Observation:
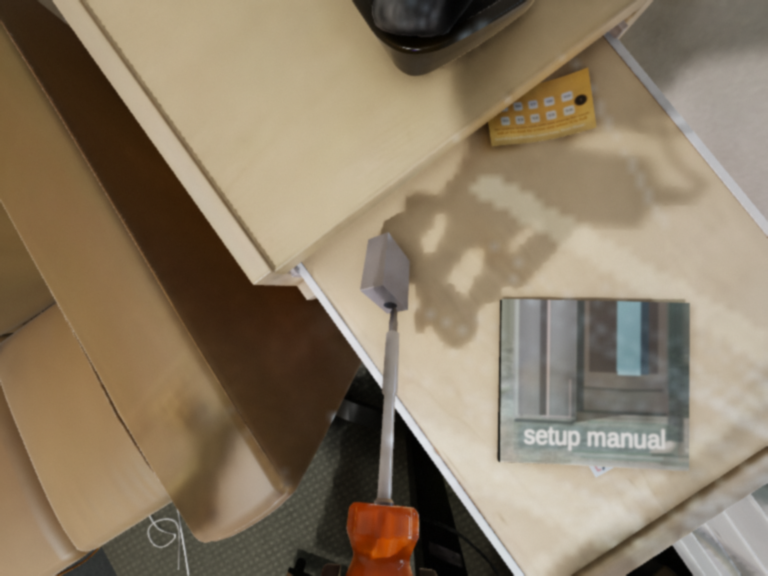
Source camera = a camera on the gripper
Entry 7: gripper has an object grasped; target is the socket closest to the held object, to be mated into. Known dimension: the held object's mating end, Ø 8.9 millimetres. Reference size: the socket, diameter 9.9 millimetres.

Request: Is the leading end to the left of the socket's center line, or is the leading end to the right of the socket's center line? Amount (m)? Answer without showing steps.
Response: right, 0.003 m
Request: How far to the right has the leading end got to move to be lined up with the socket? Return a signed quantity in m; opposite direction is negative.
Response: -0.003
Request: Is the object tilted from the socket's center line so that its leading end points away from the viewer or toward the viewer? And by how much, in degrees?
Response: away, 9 degrees
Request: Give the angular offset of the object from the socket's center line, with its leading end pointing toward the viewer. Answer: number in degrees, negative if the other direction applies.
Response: -9
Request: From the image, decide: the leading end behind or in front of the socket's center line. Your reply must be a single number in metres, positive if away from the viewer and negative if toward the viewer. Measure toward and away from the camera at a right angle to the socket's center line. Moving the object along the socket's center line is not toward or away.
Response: 0.000
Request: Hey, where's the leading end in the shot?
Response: (394, 307)
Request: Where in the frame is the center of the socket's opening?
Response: (390, 305)
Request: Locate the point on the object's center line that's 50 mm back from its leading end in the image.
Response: (390, 376)
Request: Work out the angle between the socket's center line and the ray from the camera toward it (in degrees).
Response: 62 degrees
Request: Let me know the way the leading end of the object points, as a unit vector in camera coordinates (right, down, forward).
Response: [0.07, -0.74, 0.66]
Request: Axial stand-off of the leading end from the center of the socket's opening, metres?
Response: 0.001 m
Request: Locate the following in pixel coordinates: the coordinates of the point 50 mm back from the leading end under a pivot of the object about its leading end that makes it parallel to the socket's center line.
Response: (389, 380)
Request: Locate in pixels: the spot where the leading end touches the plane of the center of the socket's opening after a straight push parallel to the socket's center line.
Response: (394, 306)
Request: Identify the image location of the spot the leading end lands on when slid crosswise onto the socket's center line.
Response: (390, 307)
